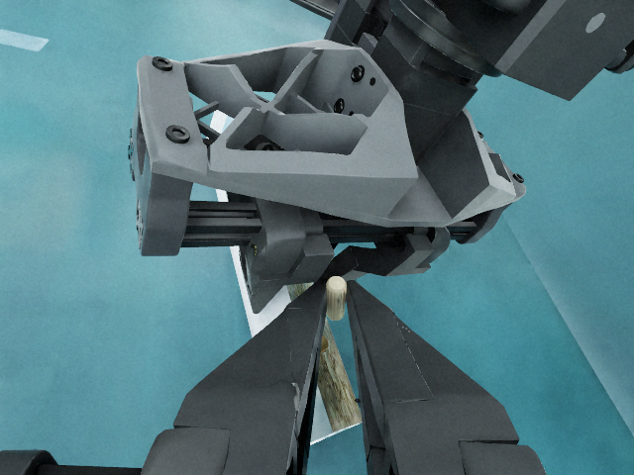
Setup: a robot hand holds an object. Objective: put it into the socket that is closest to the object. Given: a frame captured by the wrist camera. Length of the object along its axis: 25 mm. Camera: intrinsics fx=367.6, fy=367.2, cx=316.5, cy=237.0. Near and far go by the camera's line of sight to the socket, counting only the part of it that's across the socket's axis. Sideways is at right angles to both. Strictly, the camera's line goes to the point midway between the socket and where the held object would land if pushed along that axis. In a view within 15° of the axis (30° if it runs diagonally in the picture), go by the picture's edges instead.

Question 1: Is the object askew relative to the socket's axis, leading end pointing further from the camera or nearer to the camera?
Further
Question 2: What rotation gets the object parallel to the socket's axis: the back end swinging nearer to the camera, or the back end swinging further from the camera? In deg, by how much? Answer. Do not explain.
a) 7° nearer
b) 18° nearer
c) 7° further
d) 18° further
d
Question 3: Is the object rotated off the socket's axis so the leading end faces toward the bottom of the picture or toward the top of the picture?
Down
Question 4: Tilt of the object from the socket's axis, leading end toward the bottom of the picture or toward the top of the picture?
Down
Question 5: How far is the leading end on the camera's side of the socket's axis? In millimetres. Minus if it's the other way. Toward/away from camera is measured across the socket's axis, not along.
-5.7
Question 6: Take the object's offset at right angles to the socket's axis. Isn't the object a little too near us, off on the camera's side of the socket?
No
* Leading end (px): [335, 314]
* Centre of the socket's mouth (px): [320, 343]
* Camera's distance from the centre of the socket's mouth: 17.0 cm
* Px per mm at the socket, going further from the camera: 1.9
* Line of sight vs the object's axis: 29°
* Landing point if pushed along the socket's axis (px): [320, 327]
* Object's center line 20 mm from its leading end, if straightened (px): [358, 292]
